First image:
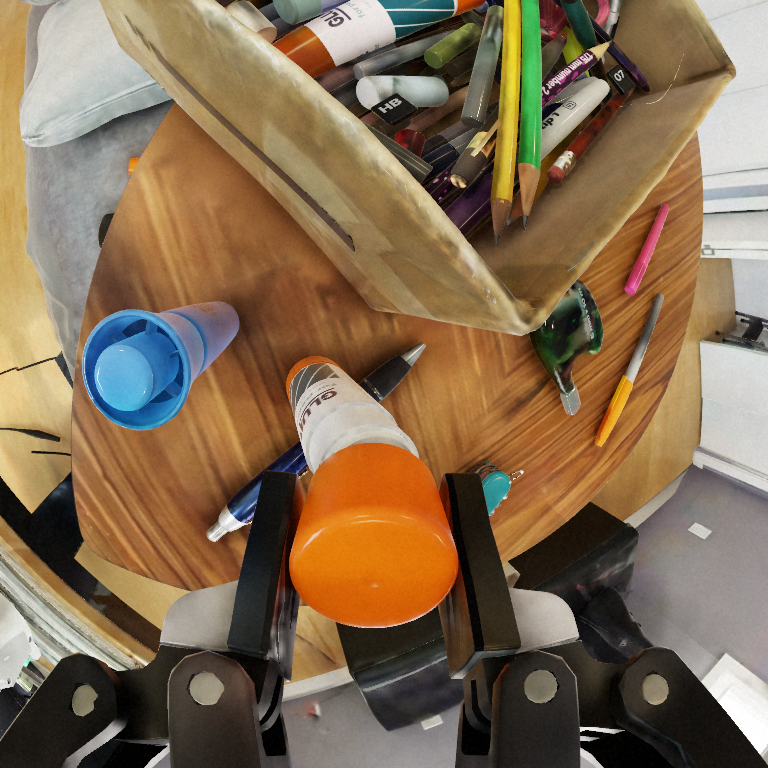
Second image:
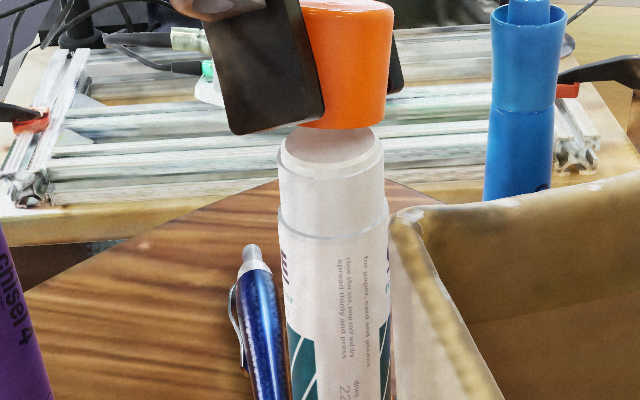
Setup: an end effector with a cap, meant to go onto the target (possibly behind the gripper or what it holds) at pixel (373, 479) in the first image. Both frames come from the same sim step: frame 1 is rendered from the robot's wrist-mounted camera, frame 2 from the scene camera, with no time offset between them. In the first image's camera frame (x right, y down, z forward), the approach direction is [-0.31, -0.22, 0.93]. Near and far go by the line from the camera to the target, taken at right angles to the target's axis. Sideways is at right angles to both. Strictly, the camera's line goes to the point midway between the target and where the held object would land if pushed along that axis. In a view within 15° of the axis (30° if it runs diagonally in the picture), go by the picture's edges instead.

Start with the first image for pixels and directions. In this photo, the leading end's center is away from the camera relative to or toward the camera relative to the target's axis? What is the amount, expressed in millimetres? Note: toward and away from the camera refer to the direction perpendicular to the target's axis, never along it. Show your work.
The first image: leading end at [373, 500], target at [373, 479]
The second image: leading end at [324, 113], target at [329, 139]
Let g be the gap along the axis, d the offset away from the first image's camera, and s the offset to the right in the first image
s ≈ -2.5 mm
In the first image it looks 3.7 mm out along the axis: 0.52 g + 0.85 d + 0.02 s = 3.7
In the second image it looks 5.9 mm out along the axis: 0.88 g + 0.04 d - 0.47 s = 5.9
Solving: g = 5.3 mm, d = 1.2 mm
Answer: Away, 1.2 mm
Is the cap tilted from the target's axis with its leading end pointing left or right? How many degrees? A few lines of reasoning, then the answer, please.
Leading end at [373, 500]
20 mm back along its center line: [377, 559]
If it were straight, that would be at [406, 555]
The difference has a component of 27.0 px left
At about 5.85 px/mm, that's 27.0 / 5.85 = 4.6 mm
Its tail end leans asin(4.6 / 20) = 13° that way, so its leading end points right
Answer: Right, 13 deg
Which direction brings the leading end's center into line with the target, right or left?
Right
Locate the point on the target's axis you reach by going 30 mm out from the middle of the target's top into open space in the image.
[427, 559]
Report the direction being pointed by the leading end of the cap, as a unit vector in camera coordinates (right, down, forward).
[-0.06, -0.24, 0.97]
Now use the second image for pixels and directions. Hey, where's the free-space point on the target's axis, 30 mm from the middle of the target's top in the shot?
[322, 15]
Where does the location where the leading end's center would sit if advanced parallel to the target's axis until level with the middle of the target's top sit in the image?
[325, 134]
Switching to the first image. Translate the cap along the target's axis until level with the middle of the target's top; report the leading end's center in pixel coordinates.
[366, 488]
